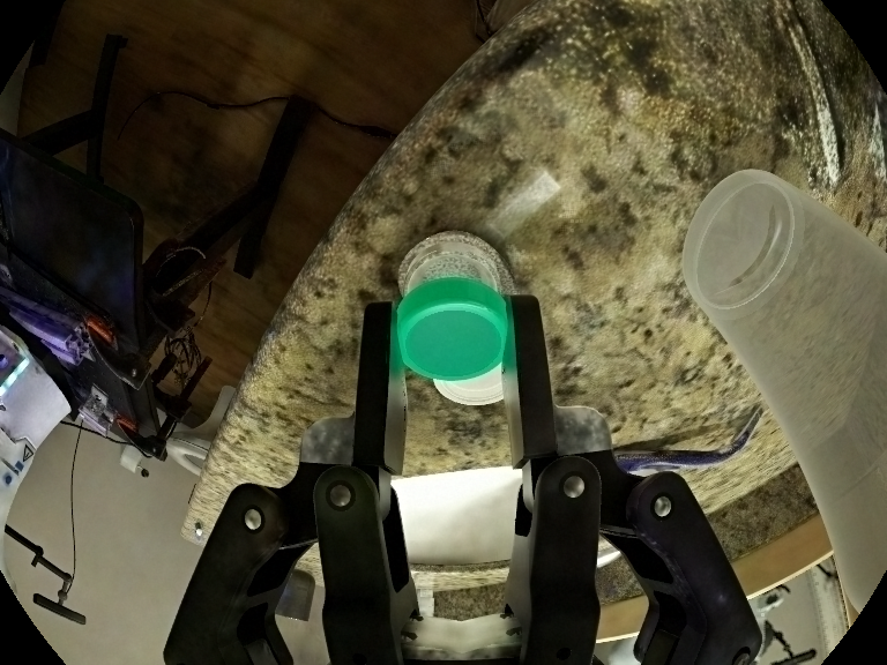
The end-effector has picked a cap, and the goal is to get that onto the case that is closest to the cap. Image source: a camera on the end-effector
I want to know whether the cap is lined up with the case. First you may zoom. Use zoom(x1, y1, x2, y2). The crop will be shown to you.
zoom(320, 180, 540, 400)
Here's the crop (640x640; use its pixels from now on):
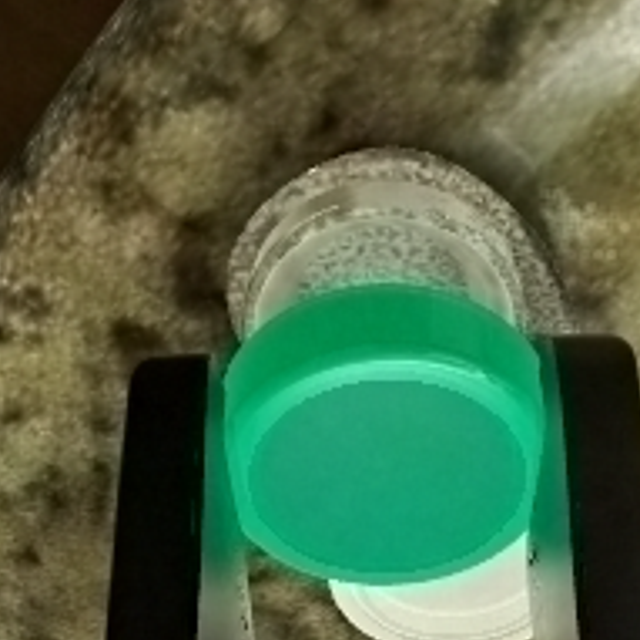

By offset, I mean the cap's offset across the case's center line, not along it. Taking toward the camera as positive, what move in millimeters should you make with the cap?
4.1 mm

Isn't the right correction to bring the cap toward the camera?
Yes

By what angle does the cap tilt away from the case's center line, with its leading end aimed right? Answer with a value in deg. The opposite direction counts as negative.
-1

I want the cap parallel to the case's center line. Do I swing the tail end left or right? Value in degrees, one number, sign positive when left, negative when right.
1
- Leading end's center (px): [385, 418]
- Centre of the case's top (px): [384, 333]
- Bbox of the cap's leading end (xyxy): [218, 281, 551, 527]
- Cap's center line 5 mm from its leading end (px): [386, 456]
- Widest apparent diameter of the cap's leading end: 333 px
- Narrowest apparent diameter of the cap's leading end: 246 px
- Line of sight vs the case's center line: 35°
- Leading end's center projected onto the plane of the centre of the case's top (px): [385, 368]
